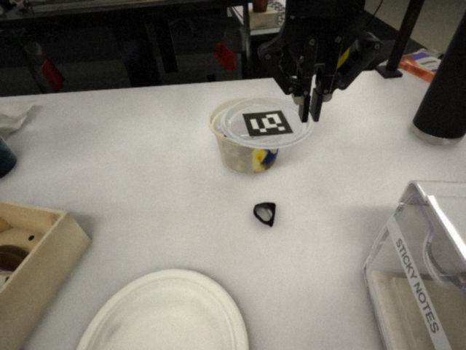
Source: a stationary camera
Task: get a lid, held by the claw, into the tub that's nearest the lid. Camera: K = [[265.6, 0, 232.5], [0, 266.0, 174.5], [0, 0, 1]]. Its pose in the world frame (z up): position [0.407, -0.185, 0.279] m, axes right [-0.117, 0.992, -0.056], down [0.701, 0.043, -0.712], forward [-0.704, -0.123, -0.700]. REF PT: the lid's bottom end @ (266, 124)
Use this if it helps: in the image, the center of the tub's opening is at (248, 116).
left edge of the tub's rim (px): (210, 117)
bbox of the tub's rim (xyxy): [210, 97, 287, 140]
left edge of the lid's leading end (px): (227, 125)
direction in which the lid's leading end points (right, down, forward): [0.06, 0.72, 0.69]
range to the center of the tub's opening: 38.4 cm
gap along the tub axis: 4 mm
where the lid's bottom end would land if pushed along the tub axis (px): (266, 127)
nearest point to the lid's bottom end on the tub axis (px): (248, 114)

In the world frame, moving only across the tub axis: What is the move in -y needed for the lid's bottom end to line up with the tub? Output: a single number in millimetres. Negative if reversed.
25

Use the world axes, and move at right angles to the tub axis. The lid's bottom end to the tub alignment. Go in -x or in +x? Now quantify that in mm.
Unclear from this view: probably between 26 mm -x and 15 mm -x. I'd look again from closer, or from another side.

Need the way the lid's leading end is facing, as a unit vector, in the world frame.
[0.01, 0.00, -1.00]

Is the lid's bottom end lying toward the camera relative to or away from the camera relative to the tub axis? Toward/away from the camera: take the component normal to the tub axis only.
toward

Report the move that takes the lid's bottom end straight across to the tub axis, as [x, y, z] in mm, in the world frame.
[-24.3, -25.5, 0.0]

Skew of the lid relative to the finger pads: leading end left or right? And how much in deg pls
Can't tell exactly from this view: probably between 11° left and 17° right. I'd look again from closer, or from another side.
